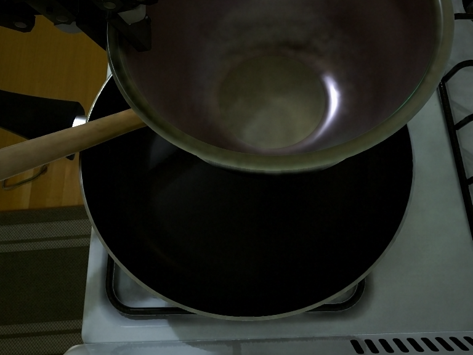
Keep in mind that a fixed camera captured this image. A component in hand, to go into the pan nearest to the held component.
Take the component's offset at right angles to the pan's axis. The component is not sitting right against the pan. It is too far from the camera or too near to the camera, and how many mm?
Too far from the camera, by 20.4 mm.
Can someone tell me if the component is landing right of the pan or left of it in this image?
It's landing right of it.
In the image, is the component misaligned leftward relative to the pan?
No
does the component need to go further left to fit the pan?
yes
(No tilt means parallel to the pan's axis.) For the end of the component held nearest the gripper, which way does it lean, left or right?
left
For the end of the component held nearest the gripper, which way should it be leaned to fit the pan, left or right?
right
